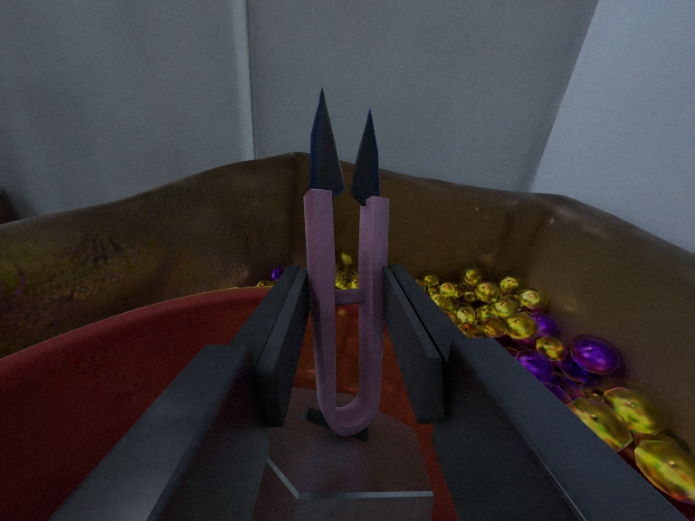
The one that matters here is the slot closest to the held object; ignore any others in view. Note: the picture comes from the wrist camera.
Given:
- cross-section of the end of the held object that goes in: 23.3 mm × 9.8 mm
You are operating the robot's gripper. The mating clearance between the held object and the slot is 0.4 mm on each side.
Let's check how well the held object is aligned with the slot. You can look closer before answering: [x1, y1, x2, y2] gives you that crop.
[180, 100, 560, 480]
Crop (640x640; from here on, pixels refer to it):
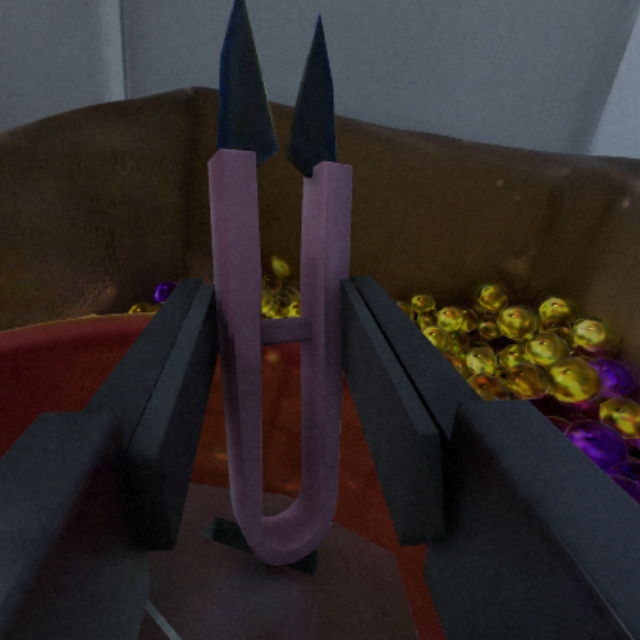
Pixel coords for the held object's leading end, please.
(284, 546)
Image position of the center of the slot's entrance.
(261, 543)
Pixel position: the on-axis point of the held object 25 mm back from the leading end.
(283, 422)
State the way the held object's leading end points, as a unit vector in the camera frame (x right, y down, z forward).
[0.01, 1.00, 0.01]
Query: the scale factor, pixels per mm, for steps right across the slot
4.8
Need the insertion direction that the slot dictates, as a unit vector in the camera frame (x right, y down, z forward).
[-0.22, 0.94, -0.24]
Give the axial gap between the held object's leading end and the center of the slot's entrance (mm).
2
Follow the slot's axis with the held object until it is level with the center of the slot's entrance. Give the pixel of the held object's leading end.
(282, 556)
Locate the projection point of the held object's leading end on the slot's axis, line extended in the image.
(263, 533)
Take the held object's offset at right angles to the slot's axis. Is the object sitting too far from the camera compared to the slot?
No
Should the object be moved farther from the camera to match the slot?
Yes
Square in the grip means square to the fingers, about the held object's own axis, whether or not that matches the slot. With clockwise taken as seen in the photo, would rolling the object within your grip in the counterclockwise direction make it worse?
Yes
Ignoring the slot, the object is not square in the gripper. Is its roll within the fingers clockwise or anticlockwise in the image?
Anticlockwise
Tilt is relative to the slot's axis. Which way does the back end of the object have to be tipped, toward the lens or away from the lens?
Away from the lens
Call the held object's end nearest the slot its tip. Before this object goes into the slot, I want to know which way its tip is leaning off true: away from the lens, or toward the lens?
Away from the lens
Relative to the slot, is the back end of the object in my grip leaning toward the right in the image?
No
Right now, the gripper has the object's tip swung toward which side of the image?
Right
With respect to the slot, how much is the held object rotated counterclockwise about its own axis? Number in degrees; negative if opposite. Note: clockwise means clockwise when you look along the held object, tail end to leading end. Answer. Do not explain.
36
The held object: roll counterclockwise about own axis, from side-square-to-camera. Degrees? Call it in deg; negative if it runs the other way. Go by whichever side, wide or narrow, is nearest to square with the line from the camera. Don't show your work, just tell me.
24
